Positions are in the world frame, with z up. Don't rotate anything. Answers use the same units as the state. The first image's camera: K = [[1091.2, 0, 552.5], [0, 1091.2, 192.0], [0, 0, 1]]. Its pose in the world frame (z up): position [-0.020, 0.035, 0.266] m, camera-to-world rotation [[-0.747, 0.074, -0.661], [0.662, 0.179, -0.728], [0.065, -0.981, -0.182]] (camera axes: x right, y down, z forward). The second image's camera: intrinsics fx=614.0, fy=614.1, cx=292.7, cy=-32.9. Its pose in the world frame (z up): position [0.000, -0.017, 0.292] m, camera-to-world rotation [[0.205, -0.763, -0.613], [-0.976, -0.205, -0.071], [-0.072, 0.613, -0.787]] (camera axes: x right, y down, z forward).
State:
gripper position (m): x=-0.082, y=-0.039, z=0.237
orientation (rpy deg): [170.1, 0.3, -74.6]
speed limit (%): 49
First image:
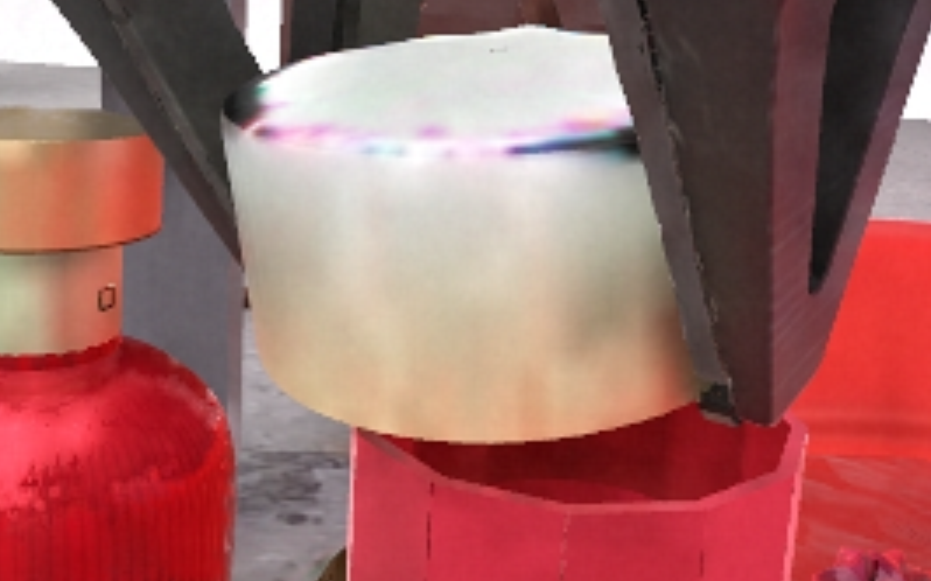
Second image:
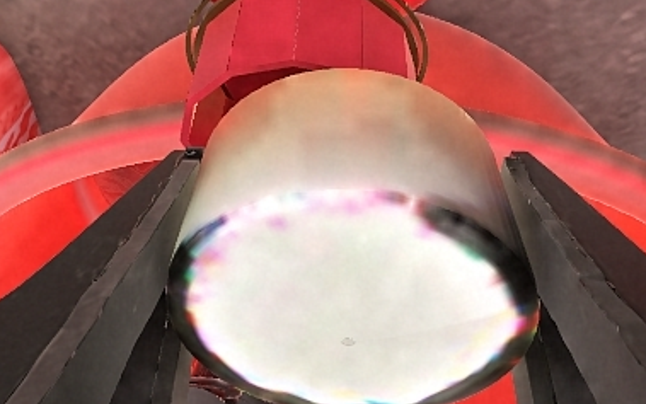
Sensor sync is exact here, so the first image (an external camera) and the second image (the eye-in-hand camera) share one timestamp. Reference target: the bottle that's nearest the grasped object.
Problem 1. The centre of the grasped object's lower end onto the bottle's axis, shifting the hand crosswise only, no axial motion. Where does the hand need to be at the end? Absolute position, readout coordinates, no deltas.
x=-0.084, y=-0.031, z=0.237
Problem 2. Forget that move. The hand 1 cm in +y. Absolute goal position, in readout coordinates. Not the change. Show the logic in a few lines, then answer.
Now at x=-0.082, y=-0.039, z=0.237
Move by x=0.000, y=0.010, z=0.000
x: -0.082 + 0.000 = -0.082
y: -0.039 + 0.010 = -0.029
z: 0.237 + 0.000 = 0.237
So: x=-0.082, y=-0.029, z=0.237
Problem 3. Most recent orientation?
[170.1, 0.3, -74.6]
